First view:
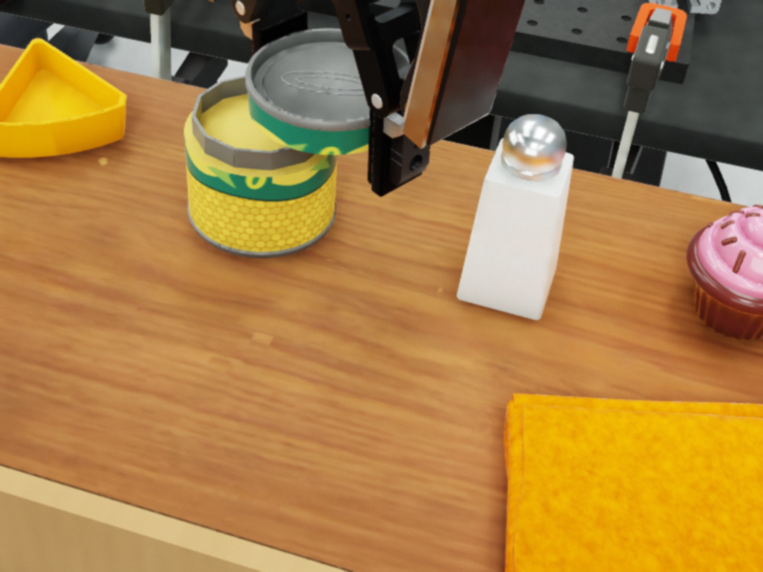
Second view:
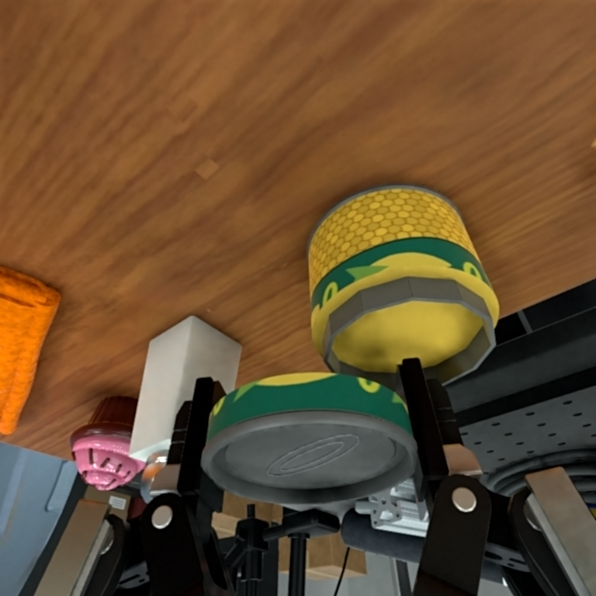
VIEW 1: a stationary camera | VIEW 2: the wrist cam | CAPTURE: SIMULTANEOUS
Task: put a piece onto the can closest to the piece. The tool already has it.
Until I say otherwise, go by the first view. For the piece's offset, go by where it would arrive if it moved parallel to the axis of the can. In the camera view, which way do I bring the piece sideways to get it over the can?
To the left
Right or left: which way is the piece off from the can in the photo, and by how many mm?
Right, 27.3 mm
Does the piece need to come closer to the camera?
No.
